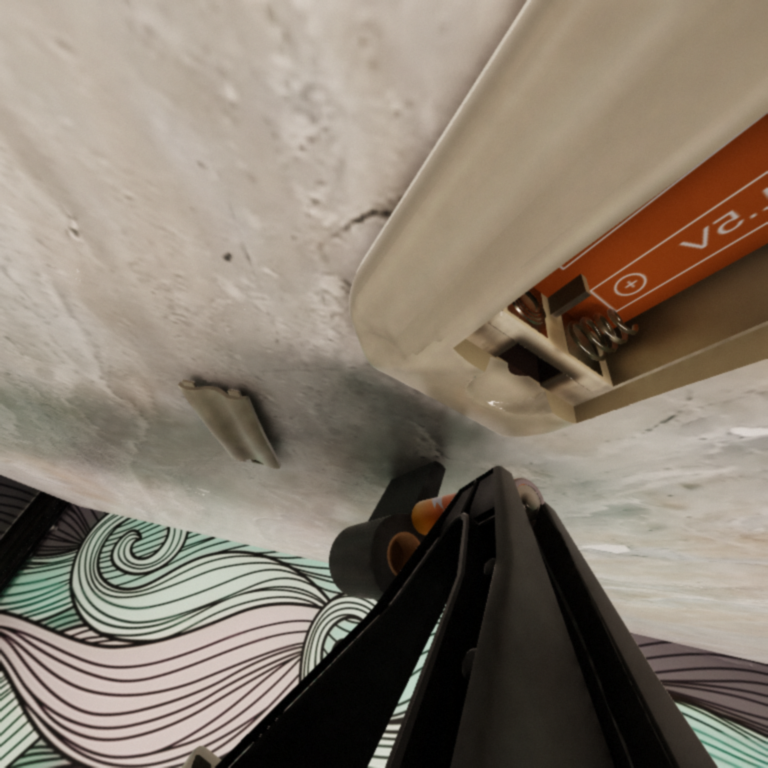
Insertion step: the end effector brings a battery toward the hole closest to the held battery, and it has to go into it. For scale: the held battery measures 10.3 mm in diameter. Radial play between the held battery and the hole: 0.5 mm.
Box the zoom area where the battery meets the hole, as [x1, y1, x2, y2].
[320, 400, 520, 600]
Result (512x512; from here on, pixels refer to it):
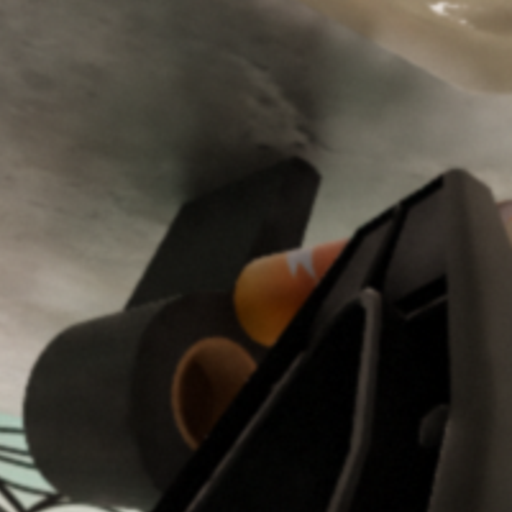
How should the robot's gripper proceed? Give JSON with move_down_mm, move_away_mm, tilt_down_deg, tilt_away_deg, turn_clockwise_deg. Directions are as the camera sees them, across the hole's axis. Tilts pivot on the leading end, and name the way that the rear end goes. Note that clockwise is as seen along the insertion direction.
{"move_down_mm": 9.5, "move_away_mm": -8.5, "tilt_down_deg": -2, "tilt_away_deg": 6, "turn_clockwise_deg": 0}
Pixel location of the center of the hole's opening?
(220, 397)
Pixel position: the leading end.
(267, 301)
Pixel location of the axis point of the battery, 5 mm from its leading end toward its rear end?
(288, 298)
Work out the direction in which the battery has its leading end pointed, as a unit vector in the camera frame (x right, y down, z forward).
[-0.41, 0.41, 0.82]
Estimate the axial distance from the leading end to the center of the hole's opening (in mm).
1
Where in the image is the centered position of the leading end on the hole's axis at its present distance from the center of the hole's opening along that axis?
(224, 397)
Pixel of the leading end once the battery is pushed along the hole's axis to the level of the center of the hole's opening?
(262, 302)
